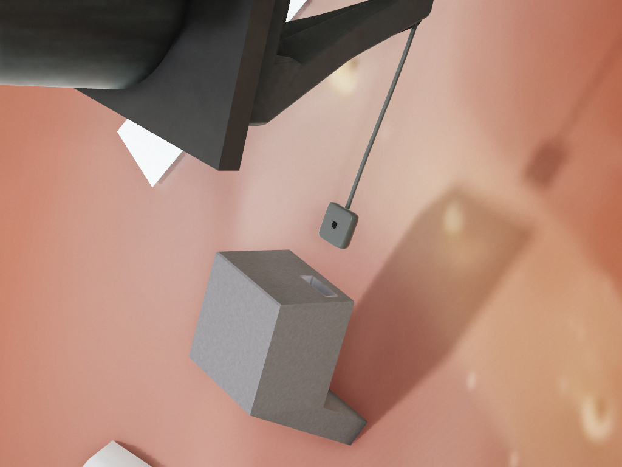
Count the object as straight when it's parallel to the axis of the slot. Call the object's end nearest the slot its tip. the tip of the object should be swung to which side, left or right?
right
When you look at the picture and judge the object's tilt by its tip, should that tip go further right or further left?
The tip should go further right.
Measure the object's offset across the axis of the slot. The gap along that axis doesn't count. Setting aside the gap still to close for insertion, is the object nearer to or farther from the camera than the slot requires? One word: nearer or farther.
nearer
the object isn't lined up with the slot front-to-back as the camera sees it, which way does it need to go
back, away from the camera
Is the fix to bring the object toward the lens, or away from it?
Away from the lens, 4.1 mm.
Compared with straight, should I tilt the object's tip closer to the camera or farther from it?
Farther from the camera.
